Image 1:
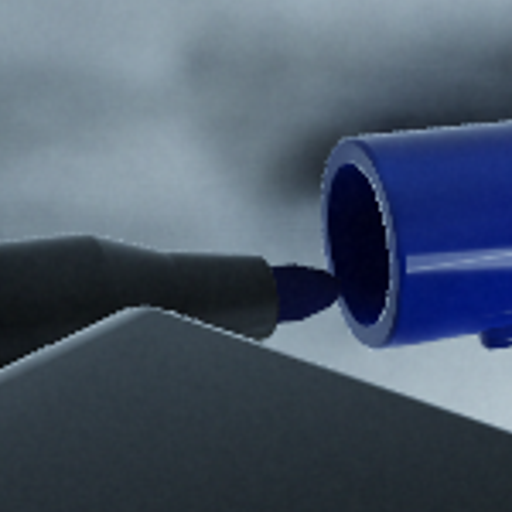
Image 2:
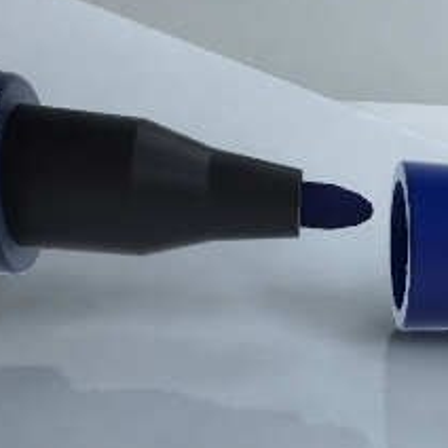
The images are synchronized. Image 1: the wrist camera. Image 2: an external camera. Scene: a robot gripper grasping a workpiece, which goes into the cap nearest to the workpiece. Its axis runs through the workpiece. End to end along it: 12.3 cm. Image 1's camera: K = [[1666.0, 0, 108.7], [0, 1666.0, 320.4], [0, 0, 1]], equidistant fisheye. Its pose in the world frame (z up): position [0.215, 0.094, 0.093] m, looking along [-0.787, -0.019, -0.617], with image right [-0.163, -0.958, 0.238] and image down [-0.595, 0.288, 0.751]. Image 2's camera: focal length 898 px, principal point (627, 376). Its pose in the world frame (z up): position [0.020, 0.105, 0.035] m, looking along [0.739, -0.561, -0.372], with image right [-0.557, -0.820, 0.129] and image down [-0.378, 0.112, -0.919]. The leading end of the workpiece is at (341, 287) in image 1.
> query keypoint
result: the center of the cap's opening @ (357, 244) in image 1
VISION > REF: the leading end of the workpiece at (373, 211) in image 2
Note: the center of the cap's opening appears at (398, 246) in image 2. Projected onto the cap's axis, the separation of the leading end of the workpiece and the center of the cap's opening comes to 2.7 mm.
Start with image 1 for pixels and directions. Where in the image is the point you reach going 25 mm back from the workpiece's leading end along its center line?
(42, 322)

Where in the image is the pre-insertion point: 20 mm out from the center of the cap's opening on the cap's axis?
(122, 277)

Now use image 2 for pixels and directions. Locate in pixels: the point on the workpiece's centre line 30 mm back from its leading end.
(34, 177)

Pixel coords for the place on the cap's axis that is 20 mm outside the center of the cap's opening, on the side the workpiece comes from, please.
(187, 239)

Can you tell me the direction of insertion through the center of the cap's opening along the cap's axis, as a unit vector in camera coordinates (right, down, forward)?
[0.93, -0.02, 0.37]

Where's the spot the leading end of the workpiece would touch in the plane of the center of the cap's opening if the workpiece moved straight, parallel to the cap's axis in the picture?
(400, 212)

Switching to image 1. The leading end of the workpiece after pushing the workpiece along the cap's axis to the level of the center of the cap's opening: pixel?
(371, 282)

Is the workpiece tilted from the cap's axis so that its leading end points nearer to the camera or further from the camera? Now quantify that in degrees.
further, 5°

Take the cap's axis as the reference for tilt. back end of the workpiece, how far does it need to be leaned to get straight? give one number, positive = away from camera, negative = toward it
+5°

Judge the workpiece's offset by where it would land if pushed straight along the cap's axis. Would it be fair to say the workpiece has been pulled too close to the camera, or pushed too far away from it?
pulled

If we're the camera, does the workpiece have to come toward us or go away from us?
away from us

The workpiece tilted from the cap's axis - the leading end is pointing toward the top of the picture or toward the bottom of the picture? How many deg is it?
down, 1°

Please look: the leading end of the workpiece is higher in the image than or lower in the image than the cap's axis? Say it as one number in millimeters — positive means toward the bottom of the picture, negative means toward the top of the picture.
+3.2

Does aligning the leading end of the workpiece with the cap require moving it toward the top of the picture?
yes
